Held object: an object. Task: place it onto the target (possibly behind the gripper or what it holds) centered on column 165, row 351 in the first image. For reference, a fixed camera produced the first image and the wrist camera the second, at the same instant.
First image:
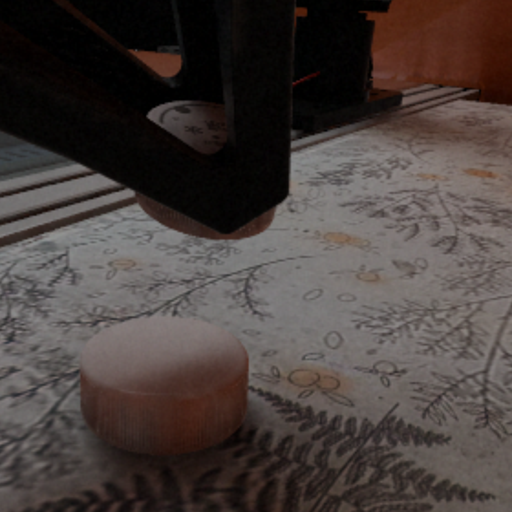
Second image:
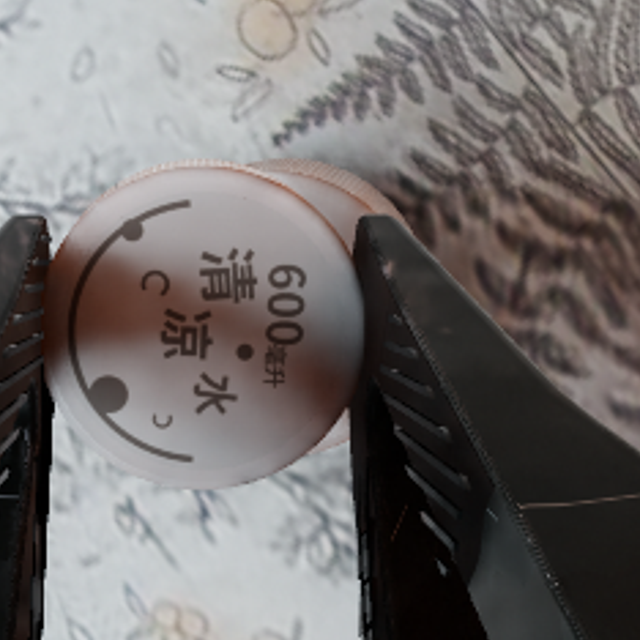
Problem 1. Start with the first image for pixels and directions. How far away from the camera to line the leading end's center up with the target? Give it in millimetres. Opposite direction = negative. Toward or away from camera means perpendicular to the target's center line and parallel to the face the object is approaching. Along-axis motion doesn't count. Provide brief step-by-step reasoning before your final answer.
The first image: leading end at x=205, y=201, target at x=165, y=351
The second image: leading end at x=200, y=308, target at x=270, y=320
Let g be the gap along the axis, d the offset away from the first image's camera, and s the offset to the right in the first image
s ≈ 8.2 mm
In the first image it looks 31.0 mm out along the axis: 0.87 g + 0.49 d - 0.02 s = 31.0
In the second image it looks -6.0 mm across the axis (right is positive): -0.93 d - 0.37 s = -6.0
Solving: g = 34.0 mm, d = 3.2 mm
=> -3.2

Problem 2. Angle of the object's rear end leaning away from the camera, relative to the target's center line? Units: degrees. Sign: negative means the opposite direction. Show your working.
If it were straight, the object would be seen about 74° from end-on
It's seen about 62° from end-on
Its rear end leans 74 - 62 = 12° towards the camera, so its leading end points away from the camera
=> -12

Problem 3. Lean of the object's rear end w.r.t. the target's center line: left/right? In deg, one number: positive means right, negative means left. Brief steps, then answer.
Leading end at x=205, y=201
10 mm back along its center line: x=213, y=155
If it were straight, that would be at x=206, y=151
The difference has a component of 6.9 px right
At about 5.08 px/mm, that's 6.9 / 5.08 = 1.4 mm
Its rear end leans asin(1.4 / 10) = 8° that way, so its leading end points left
=> 8
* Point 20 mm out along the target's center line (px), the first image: x=164, y=269
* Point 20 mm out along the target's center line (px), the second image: x=238, y=359
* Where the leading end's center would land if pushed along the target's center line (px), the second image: x=262, y=252
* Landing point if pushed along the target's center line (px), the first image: x=200, y=345
